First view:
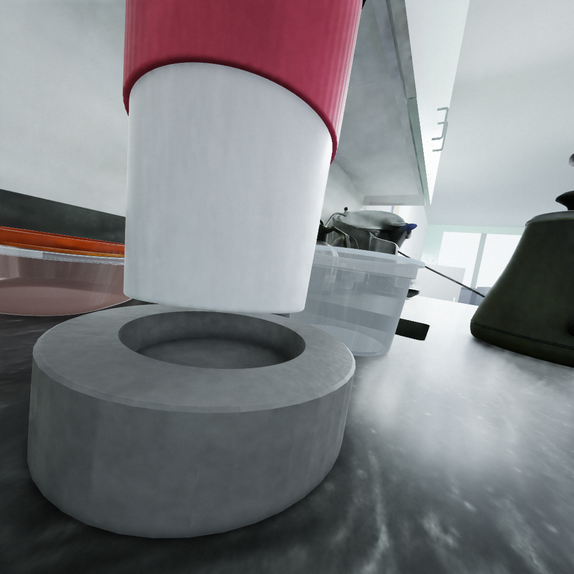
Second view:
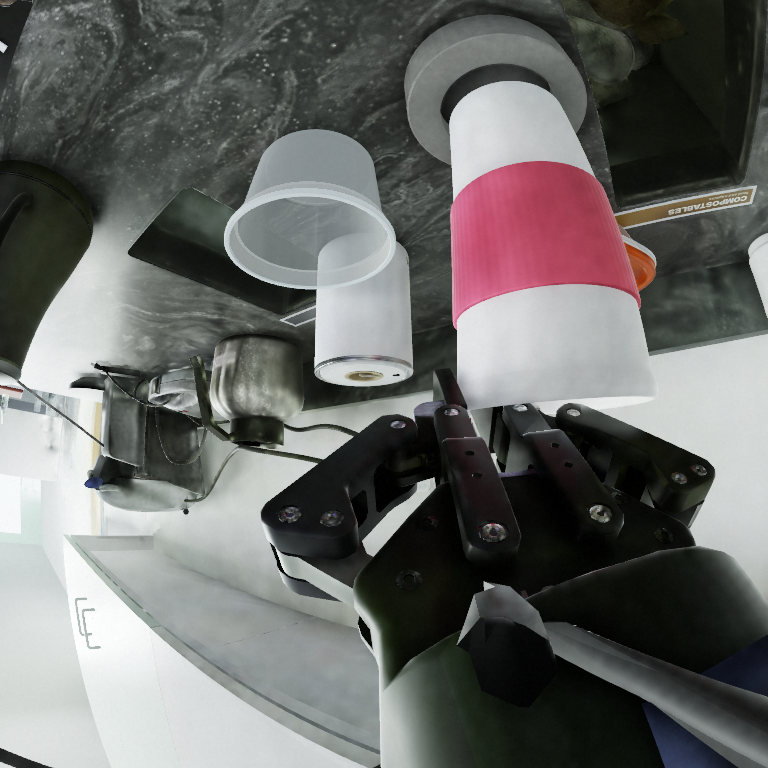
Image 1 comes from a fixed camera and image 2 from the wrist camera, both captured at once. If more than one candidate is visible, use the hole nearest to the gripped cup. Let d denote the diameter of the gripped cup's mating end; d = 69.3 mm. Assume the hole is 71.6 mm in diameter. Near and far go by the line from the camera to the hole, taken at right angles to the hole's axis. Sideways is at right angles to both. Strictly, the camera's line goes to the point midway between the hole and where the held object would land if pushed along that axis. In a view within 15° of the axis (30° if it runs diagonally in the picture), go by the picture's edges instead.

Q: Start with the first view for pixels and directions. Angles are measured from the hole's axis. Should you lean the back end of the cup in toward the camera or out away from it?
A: toward
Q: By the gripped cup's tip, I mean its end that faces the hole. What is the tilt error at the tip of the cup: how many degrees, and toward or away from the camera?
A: 6° toward the camera
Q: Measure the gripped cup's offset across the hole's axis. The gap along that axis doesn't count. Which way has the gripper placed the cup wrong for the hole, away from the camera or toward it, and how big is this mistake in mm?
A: Toward the camera, 1.3 mm.
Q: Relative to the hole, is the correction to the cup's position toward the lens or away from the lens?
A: Away from the lens
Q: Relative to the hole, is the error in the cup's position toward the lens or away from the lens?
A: Toward the lens
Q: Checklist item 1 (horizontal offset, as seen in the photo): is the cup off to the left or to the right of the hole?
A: Left
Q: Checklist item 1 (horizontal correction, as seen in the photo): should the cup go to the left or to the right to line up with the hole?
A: Right
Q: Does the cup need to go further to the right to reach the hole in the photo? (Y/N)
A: Y
